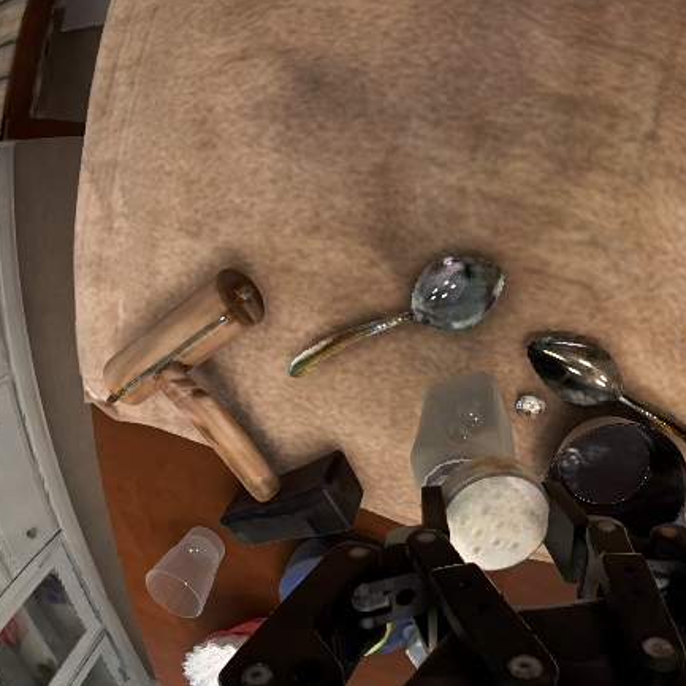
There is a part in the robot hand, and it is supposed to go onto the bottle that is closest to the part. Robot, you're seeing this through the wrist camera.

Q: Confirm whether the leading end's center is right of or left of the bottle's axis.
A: right
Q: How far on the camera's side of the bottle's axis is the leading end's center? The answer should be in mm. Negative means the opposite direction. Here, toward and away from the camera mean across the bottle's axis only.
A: 13.6
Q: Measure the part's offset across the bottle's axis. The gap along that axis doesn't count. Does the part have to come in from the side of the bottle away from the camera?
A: No
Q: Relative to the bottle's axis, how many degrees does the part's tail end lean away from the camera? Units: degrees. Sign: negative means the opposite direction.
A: -4
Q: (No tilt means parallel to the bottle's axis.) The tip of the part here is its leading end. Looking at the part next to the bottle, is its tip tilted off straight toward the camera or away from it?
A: Its tip is tilted off away from the camera.
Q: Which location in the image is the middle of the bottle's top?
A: [462, 508]
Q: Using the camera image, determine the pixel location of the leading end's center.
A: [488, 502]
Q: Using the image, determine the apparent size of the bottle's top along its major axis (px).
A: 84 px
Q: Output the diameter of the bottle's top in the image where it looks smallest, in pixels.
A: 68 px
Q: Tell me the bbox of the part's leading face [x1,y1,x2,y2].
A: [434, 453, 541, 546]
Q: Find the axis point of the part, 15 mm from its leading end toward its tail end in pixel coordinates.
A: [496, 524]
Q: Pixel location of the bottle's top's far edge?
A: [461, 541]
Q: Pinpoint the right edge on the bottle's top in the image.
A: [505, 510]
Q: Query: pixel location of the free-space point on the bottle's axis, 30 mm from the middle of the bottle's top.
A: [458, 556]
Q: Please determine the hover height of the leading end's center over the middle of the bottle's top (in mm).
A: 14.6 mm
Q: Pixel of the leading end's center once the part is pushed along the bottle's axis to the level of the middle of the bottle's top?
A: [489, 482]
